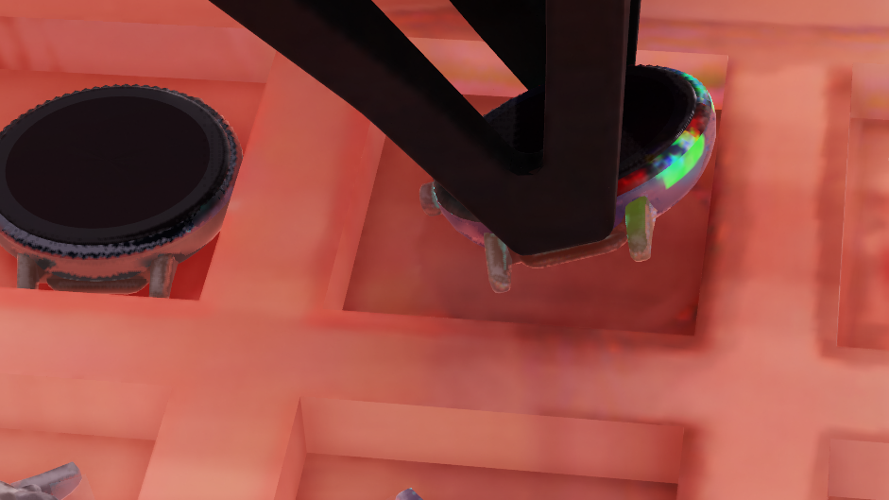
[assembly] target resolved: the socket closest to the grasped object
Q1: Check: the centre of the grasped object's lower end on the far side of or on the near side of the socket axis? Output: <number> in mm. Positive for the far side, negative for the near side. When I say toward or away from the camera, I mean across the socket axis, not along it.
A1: -18.7
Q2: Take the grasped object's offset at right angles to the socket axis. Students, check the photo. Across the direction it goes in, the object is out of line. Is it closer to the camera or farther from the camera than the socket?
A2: Closer
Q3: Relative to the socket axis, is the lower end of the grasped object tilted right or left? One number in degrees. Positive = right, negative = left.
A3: 17
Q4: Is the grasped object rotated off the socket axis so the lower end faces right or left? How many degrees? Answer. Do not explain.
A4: Right, 17°
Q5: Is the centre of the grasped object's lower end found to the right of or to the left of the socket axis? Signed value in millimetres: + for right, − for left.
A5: 8.5
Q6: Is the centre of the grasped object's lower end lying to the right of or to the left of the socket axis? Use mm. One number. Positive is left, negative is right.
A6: -8.5
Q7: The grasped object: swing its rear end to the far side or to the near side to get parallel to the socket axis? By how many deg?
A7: Near side, 12°
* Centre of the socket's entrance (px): [533, 177]
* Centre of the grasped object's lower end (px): [590, 195]
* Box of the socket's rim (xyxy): [317, 37, 730, 337]
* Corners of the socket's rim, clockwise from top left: [392, 37], [730, 55], [695, 337], [317, 311]
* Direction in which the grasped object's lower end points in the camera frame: [0.33, 0.83, 0.44]
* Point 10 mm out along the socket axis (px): [532, 126]
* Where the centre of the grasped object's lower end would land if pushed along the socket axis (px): [590, 254]
